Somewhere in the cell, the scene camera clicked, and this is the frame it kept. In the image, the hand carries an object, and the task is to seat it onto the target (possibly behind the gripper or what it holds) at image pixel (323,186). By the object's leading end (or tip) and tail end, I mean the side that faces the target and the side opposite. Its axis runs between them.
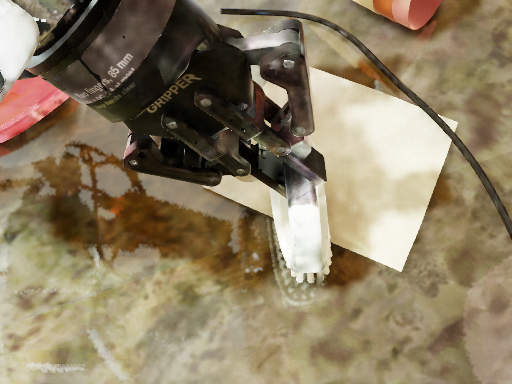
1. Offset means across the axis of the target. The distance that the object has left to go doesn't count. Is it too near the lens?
Yes

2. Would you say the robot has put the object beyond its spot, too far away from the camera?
No

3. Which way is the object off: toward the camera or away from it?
Toward the camera, 31 mm.

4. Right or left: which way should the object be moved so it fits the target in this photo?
right

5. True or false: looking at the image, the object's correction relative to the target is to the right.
True

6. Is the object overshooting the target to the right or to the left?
left
